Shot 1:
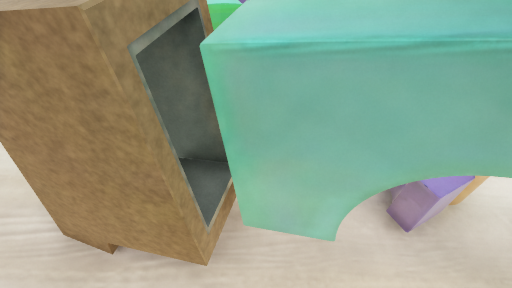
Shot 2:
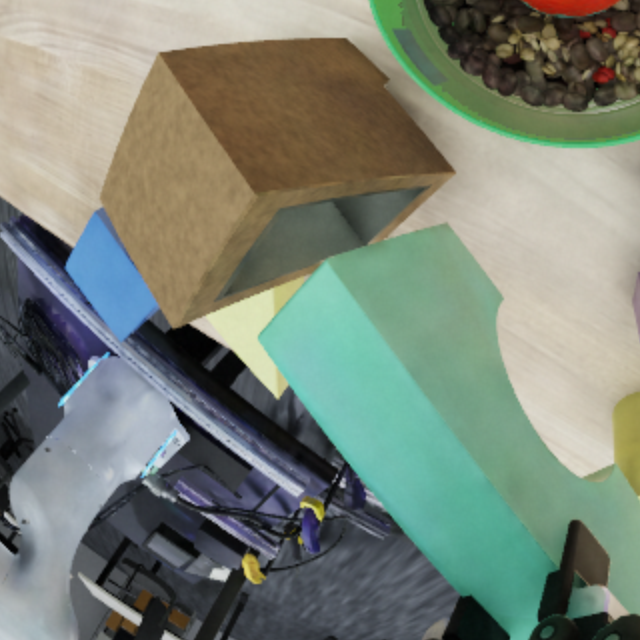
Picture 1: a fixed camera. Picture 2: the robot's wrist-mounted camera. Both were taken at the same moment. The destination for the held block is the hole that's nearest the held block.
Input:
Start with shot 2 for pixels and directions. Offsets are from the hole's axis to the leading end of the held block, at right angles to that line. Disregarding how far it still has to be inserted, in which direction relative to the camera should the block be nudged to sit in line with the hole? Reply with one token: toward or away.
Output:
away
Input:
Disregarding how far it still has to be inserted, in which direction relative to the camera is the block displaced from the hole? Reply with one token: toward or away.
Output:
toward
